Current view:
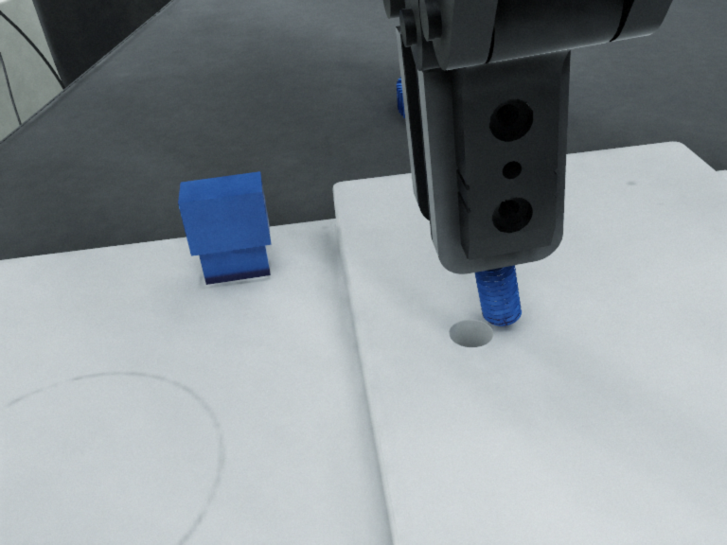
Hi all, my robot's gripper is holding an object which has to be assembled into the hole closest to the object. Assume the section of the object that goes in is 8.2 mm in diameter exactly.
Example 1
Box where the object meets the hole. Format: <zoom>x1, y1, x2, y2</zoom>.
<zoom>420, 220, 620, 420</zoom>
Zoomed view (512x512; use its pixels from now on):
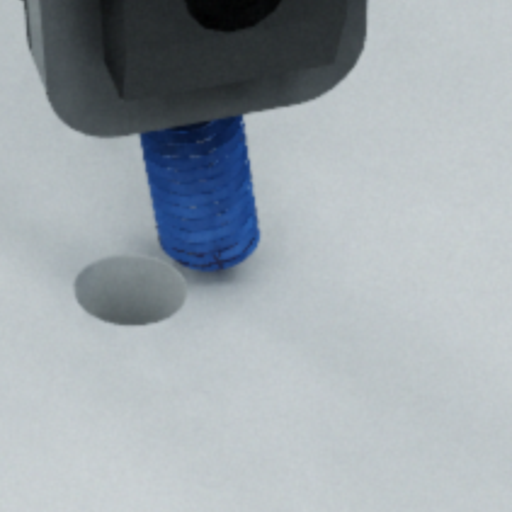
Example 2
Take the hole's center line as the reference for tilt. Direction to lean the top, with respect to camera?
Away from the camera.
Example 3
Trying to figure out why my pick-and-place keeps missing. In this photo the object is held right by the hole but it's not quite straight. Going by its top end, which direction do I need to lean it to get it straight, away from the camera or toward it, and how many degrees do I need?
Away from the camera, 6°
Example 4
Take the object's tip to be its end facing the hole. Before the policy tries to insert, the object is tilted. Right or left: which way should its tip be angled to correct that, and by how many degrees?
Left, 9 degrees
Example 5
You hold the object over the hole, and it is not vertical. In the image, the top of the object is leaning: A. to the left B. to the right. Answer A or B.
A
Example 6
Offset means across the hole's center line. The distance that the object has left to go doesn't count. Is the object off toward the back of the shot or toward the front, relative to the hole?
Toward the back
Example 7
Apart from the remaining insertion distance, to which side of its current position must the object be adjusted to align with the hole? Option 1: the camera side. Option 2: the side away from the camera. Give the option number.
1
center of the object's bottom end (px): [209, 239]
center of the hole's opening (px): [130, 287]
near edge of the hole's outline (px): [128, 324]
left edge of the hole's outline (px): [74, 285]
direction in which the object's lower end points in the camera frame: [0.25, 0.75, 0.61]
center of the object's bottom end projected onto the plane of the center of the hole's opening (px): [208, 255]
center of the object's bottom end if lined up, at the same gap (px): [130, 271]
